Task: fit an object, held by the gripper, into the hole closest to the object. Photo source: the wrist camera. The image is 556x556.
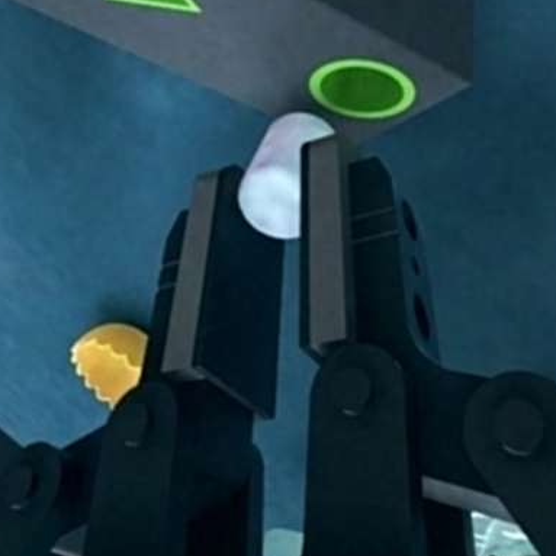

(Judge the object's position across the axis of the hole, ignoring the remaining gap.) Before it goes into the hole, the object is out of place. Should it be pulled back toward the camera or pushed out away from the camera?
Pulled back

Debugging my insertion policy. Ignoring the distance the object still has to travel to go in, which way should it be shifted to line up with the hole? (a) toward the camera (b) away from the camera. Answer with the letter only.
a

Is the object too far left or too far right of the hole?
left

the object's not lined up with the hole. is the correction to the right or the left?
to the right

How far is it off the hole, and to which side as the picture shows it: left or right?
9.5 mm to the left

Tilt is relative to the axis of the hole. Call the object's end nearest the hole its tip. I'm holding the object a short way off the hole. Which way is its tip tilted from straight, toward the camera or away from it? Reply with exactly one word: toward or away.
away

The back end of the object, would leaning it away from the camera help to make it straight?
Yes

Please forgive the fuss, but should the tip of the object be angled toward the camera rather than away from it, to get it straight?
Yes

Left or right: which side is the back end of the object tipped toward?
Left

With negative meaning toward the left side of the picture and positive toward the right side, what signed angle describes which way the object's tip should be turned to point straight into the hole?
-5.4°
